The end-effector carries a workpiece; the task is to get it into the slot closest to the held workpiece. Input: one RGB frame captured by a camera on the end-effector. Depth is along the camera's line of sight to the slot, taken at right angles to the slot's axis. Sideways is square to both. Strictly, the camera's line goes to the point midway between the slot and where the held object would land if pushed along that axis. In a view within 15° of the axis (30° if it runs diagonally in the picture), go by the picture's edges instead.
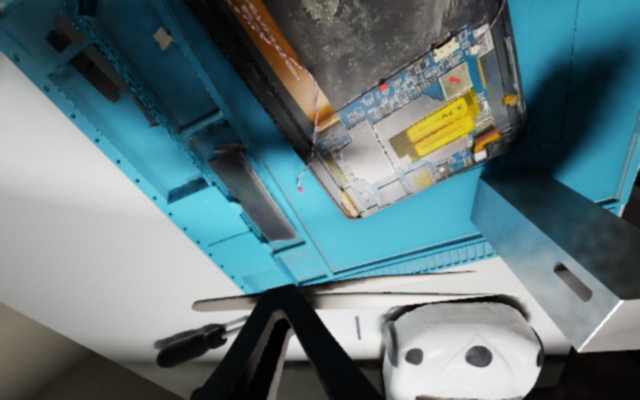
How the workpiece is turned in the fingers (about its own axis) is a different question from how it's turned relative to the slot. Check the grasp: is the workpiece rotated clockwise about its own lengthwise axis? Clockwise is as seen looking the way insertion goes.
no
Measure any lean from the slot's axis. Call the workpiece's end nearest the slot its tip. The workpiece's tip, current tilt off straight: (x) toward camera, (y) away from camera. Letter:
y
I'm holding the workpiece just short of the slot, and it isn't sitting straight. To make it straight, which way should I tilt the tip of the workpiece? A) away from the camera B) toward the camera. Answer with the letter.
B
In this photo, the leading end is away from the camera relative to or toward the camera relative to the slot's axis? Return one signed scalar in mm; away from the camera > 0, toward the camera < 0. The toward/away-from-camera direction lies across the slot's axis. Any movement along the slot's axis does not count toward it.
0
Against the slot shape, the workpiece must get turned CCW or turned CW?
CW
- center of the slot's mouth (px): (571, 280)
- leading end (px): (487, 281)
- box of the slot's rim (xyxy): [553, 261, 592, 302]
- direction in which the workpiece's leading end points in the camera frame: [0.99, -0.13, -0.09]
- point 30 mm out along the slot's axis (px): (492, 287)
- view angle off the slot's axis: 54°
